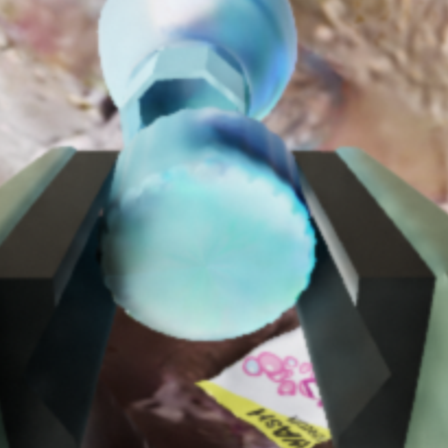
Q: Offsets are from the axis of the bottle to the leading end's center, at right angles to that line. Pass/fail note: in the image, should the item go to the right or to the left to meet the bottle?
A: To the left
